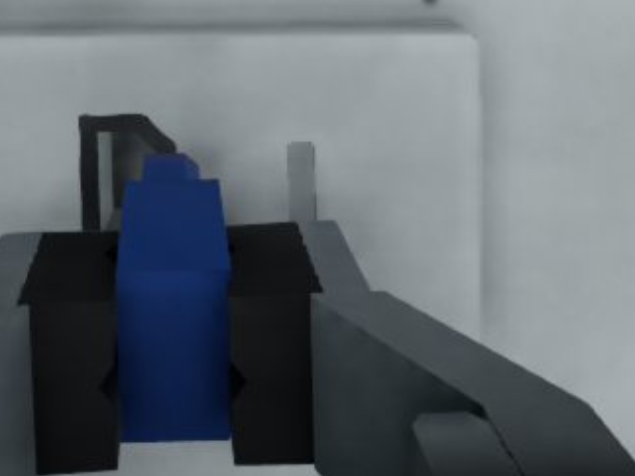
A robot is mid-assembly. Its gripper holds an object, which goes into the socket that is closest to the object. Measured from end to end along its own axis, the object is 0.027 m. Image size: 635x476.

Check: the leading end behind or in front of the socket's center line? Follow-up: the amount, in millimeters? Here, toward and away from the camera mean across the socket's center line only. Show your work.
Leading end at (171, 205), socket at (128, 188)
Gap along the axis ≈ 9.0 mm
Pushed straight in, it lands at (177, 178)
Its miss has a component of 24.7 px toward the viewer
Scale that way ≈ 6.04 px/mm
Offset = 24.7 / 6.04 = 4.1 mm
Answer: In front, 4.1 mm
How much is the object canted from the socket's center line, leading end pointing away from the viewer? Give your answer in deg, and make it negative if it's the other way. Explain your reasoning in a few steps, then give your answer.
Leading end at (171, 205)
20 mm back along its center line: (173, 310)
If it were straight, that would be at (153, 287)
The difference has a component of 16.2 px away from the viewer
At about 8.22 px/mm, that's 16.2 / 8.22 = 2.0 mm
Its rear end leans asin(2.0 / 20) = 6° that way, so its leading end points toward the viewer
Answer: -6
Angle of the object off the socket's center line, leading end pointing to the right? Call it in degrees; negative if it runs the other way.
-9
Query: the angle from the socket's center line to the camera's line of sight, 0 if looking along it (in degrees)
27 degrees
